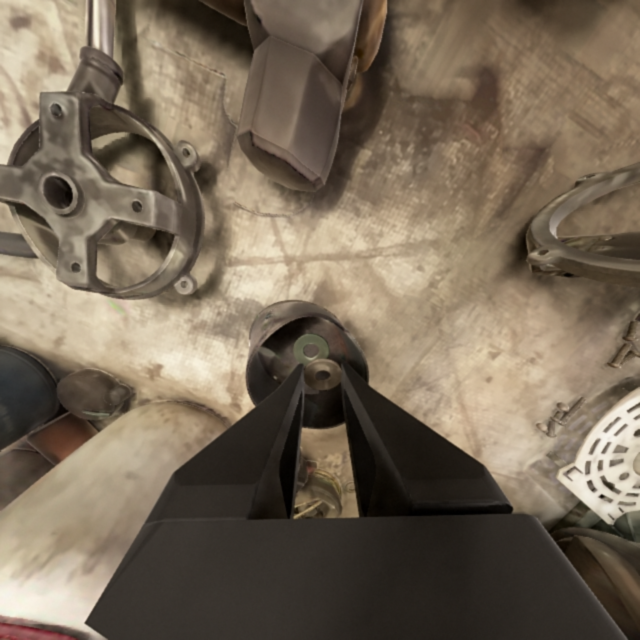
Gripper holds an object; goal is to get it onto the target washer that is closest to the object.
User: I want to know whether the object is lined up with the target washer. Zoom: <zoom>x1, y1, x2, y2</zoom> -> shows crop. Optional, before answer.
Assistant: <zoom>270, 320, 370, 420</zoom>
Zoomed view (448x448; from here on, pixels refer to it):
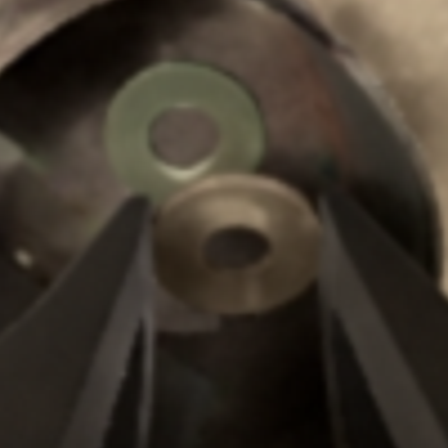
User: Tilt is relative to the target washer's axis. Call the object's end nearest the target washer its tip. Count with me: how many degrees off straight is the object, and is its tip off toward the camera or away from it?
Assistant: 12.2 degrees, toward the camera.
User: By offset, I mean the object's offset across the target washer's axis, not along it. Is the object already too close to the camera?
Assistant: No
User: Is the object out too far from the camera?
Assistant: Yes
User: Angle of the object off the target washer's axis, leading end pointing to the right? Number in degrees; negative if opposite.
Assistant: -1.0
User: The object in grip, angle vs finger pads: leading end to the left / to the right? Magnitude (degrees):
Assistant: Unclear from this view: somewhere between 20.0° left and 49.0° right. A closer look or another angle would help.
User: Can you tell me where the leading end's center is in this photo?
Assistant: x=235, y=241
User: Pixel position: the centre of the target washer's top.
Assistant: x=185, y=139
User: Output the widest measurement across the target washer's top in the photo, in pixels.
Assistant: 163
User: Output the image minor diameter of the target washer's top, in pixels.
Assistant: 148
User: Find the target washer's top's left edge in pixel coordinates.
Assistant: x=103, y=137
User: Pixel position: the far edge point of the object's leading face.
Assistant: x=232, y=303
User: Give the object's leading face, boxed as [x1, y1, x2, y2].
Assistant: [147, 173, 324, 303]
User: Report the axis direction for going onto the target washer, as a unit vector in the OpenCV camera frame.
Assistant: [0.00, -0.29, 0.96]
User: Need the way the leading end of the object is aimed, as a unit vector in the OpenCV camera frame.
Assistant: [-0.02, -0.49, 0.87]
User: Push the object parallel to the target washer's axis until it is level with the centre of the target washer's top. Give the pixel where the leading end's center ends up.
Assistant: x=233, y=150
